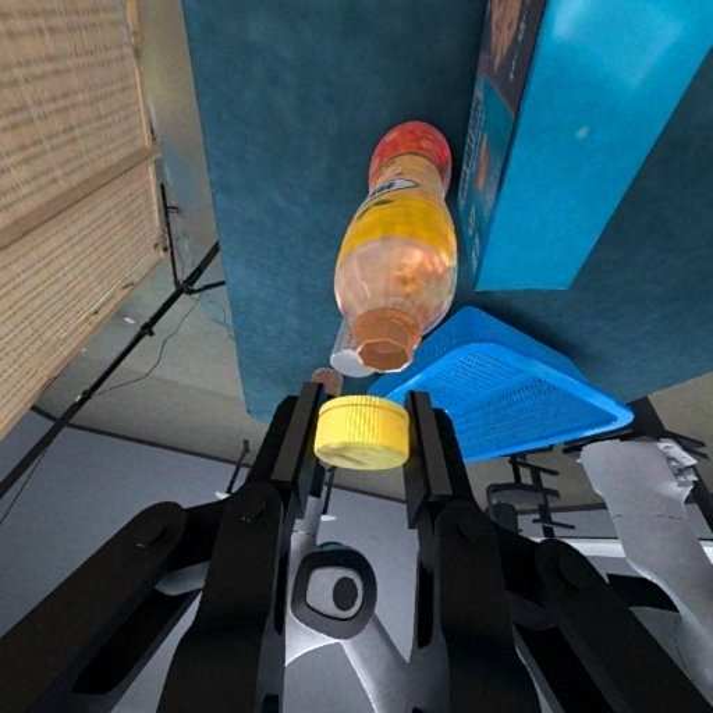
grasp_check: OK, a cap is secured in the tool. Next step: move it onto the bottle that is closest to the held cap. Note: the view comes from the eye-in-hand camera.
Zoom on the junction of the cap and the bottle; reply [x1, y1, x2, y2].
[250, 260, 500, 510]
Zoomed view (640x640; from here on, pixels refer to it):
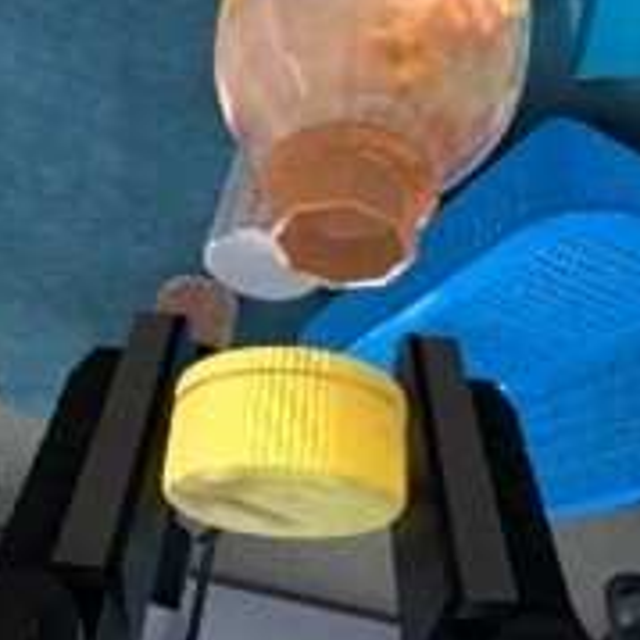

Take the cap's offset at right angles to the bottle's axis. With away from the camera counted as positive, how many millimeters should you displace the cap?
6.0 mm

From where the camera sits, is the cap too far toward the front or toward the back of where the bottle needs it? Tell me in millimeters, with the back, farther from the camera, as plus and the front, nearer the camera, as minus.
-6.0 mm

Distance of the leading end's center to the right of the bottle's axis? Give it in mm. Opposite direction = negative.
-4.5

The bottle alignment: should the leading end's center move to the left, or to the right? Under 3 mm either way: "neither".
right
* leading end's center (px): [290, 400]
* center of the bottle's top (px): [340, 248]
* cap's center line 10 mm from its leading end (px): [285, 475]
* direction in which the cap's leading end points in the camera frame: [0.07, -0.80, 0.59]
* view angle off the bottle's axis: 53 degrees
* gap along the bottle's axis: 30.8 mm
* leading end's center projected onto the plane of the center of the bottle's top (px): [316, 222]
